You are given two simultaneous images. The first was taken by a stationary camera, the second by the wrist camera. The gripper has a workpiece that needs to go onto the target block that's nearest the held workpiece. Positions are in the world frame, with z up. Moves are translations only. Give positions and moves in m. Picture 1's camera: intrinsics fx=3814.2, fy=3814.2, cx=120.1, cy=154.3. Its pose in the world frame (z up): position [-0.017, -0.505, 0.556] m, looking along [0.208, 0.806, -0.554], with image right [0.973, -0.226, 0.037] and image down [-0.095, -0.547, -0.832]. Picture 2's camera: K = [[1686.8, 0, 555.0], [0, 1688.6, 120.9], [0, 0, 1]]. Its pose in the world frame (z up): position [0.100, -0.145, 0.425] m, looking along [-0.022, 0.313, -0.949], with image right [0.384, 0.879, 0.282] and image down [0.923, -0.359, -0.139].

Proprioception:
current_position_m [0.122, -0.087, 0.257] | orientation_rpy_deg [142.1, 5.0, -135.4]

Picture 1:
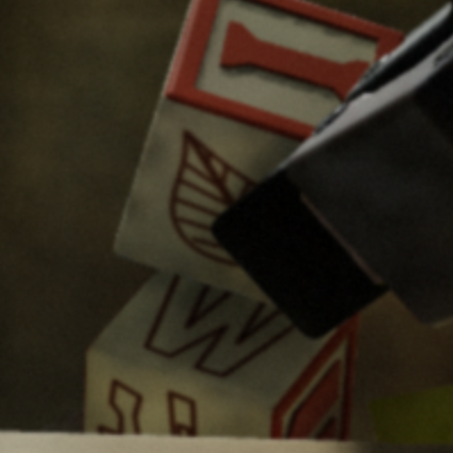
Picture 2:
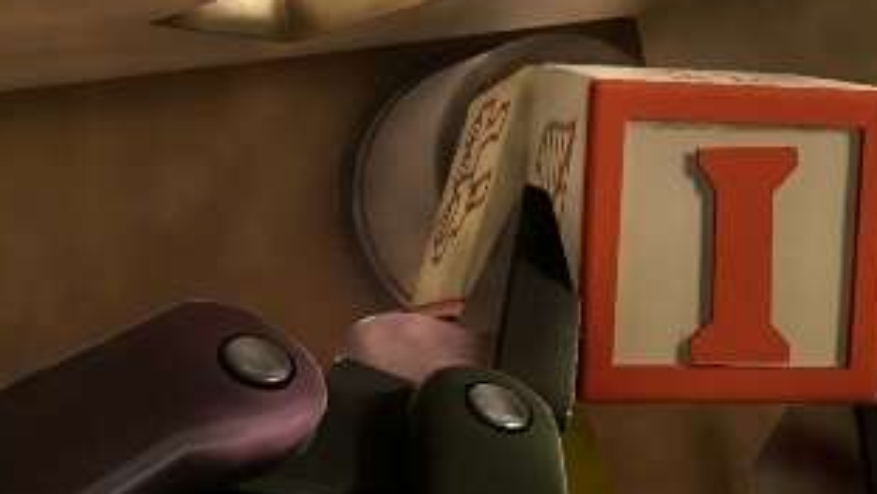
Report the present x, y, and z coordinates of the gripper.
[0.122, -0.087, 0.257]
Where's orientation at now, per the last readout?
[142.1, 5.0, -135.4]
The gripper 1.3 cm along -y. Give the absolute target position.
[0.122, -0.100, 0.257]
